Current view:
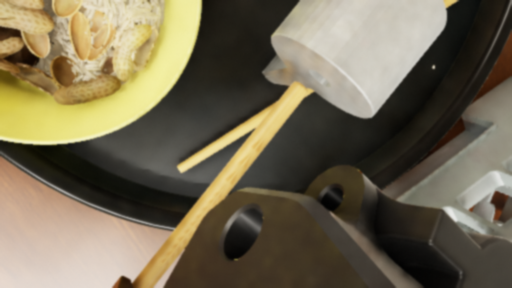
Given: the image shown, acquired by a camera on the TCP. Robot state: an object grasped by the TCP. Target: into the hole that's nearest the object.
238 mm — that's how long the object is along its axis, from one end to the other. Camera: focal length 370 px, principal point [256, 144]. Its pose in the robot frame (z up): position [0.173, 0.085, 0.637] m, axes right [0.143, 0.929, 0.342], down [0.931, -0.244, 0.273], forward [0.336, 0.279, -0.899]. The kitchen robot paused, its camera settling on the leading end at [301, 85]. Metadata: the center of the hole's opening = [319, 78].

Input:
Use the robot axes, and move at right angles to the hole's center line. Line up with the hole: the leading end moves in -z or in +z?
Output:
+z
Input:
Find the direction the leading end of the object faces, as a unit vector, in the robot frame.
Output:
[-0.63, 0.77, -0.01]
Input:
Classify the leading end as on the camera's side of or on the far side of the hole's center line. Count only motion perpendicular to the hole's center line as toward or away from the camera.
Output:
Far side
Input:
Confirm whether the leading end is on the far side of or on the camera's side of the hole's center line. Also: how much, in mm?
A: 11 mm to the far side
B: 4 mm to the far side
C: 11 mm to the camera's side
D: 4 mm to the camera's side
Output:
B
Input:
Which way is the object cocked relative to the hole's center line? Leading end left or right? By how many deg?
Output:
0 degrees
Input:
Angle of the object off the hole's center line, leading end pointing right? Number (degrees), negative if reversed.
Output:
0
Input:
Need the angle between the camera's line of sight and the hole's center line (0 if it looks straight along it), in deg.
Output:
76 degrees
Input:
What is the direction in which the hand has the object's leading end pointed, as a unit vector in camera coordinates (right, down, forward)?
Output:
[0.62, -0.78, 0.01]
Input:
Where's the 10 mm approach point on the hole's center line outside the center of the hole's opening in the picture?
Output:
[303, 98]
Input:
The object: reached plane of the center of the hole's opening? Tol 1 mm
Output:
No
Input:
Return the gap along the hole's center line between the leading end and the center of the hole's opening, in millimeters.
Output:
6 mm
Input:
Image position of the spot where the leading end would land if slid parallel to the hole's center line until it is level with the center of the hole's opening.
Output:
[310, 74]
